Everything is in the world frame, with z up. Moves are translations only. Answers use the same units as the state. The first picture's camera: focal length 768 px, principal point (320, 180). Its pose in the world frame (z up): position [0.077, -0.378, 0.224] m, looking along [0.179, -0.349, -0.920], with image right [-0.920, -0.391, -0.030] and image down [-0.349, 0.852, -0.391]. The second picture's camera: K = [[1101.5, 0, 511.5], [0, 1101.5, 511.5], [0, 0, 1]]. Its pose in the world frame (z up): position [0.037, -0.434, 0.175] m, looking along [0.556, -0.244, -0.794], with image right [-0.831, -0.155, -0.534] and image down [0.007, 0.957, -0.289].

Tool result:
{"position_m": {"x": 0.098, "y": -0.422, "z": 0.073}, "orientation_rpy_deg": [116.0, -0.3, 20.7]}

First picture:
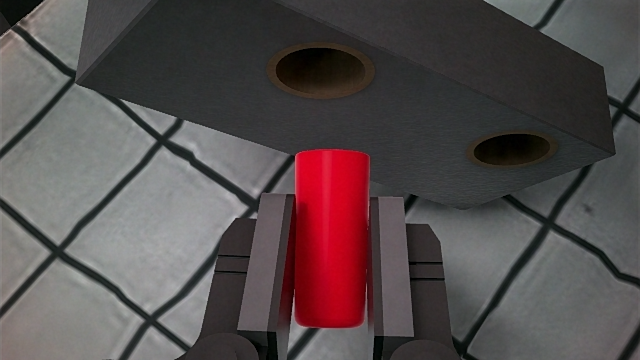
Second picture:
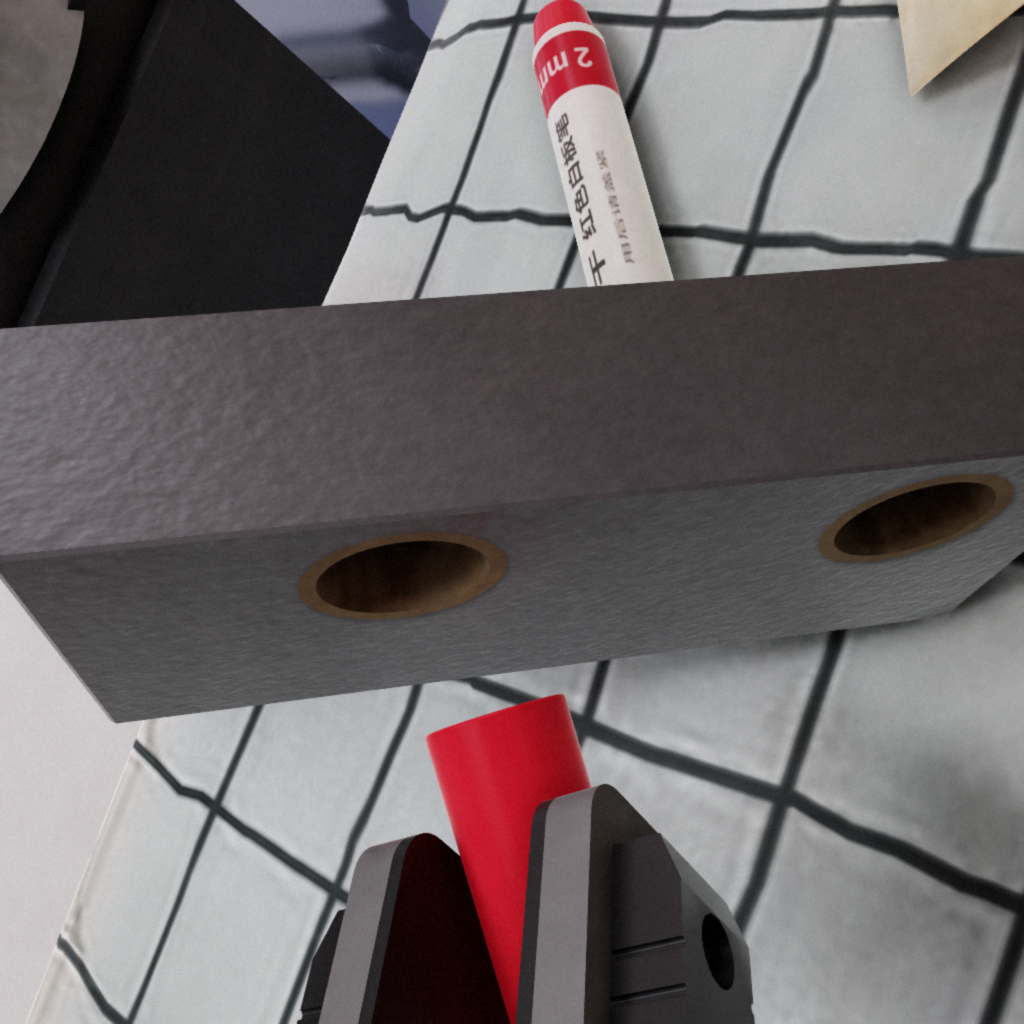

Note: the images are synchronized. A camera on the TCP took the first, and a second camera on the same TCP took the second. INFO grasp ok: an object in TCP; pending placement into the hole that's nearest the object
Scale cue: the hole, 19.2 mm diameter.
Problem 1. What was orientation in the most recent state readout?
[116.0, -0.3, 20.7]
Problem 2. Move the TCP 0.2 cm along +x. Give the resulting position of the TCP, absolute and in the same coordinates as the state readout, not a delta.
{"x": 0.100, "y": -0.422, "z": 0.073}
